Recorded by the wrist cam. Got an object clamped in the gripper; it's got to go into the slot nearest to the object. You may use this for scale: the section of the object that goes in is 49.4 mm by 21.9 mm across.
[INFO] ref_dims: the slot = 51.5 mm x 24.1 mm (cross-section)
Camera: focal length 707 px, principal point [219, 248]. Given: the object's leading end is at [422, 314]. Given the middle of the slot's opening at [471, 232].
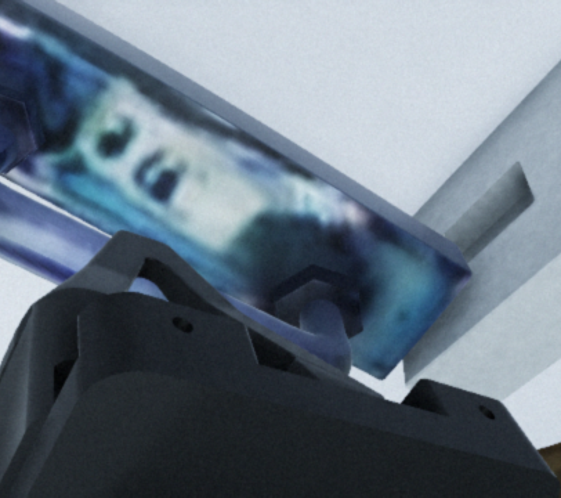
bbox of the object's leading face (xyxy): [377, 246, 475, 383]
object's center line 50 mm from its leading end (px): [297, 244]
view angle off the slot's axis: 60 deg
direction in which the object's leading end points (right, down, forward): [0.87, 0.47, 0.14]
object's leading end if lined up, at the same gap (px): [464, 228]
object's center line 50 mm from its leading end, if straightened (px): [298, 250]
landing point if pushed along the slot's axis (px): [429, 318]
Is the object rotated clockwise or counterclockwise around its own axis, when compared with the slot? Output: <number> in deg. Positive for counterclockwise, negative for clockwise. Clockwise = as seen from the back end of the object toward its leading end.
+13
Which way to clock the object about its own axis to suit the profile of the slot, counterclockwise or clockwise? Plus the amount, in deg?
clockwise, 13 deg
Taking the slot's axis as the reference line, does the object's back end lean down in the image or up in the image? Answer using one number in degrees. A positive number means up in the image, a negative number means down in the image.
+1
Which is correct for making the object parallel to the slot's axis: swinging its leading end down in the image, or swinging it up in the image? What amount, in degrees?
up, 1 deg
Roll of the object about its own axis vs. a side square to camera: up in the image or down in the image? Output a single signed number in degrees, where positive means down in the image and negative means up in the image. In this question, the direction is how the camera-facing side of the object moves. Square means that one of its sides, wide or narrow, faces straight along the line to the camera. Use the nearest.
+21
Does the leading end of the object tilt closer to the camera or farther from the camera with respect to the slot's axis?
closer
